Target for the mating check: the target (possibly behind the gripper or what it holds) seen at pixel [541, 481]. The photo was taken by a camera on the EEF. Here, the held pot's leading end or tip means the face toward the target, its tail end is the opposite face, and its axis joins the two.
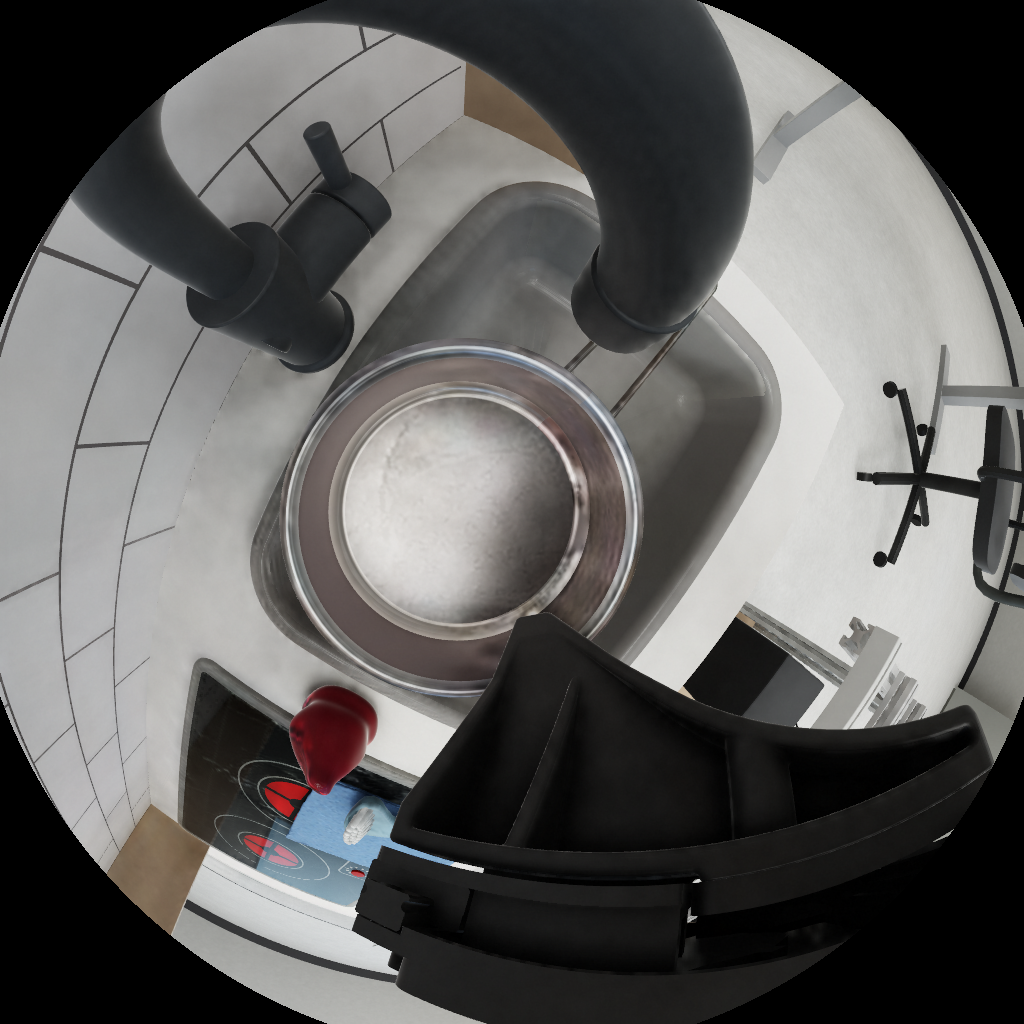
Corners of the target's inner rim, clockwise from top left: [531, 174], [786, 394], [539, 750], [247, 595]
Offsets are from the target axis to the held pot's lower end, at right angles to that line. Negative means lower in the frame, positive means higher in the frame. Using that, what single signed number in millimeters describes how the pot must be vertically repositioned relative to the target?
+8.9 mm
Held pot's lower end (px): [460, 515]
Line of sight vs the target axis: 13°
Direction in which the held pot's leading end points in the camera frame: [-0.19, -0.16, 0.97]
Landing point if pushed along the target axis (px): [461, 506]
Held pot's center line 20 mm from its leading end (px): [465, 528]
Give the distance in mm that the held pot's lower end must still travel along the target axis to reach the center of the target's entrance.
Hard to tell when looking along the axis: roughly 8 to 23 mm. A side view would help.
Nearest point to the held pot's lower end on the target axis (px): [553, 487]
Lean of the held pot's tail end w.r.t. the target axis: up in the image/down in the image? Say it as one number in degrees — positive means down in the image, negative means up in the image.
-1
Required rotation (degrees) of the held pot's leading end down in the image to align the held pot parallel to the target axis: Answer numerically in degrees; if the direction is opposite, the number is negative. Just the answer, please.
-1
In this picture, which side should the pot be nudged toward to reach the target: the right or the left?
It should be nudged toward the right.
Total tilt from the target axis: 4°
